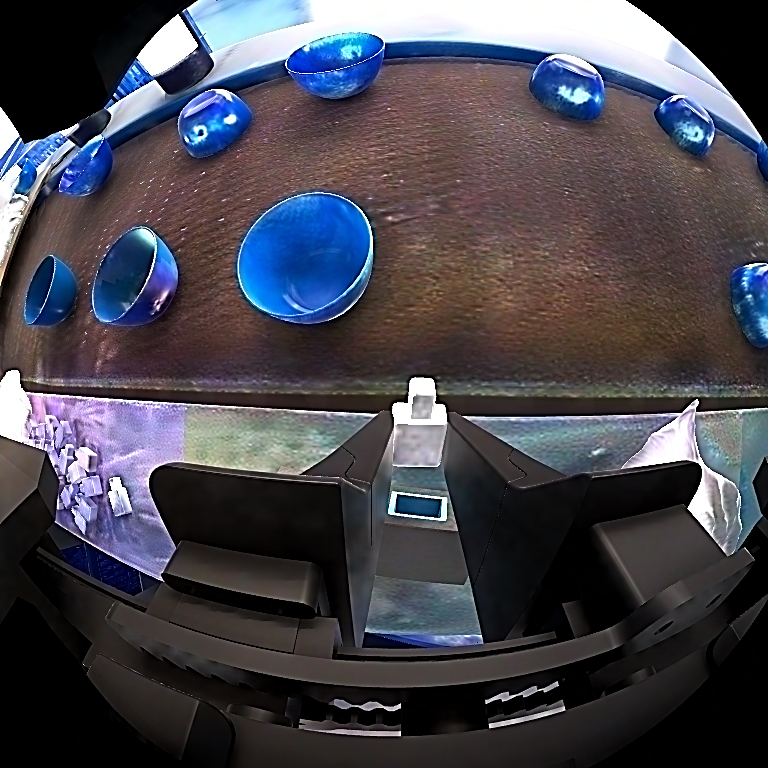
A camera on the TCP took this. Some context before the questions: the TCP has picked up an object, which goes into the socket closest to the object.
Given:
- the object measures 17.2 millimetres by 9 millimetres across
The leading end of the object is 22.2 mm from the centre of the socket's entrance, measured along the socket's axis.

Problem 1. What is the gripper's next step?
Swing the object's tail end 9 degrees farther from the camera, pivoting on its leading end. Turn it 7 degrees clockwise, as seen from its tail end. Shift the object 4 mm right and 3 mm closer to the camera. Then guide it straight in.
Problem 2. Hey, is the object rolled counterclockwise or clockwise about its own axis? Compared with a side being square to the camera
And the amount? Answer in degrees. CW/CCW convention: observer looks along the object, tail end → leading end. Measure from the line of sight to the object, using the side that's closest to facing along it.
7 degrees counterclockwise
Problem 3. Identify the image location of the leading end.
(414, 457)
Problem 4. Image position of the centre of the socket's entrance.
(418, 506)
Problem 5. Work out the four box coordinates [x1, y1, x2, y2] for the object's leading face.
[390, 447, 439, 467]
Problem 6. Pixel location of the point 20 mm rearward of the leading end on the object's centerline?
(419, 416)
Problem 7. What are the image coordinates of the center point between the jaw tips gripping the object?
(412, 426)
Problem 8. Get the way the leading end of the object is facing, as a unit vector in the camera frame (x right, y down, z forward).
[-0.02, 0.79, 0.61]
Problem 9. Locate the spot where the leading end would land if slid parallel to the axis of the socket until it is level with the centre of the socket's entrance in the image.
(409, 499)
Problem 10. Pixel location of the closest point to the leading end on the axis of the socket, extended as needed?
(424, 464)
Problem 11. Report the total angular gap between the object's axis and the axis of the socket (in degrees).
9
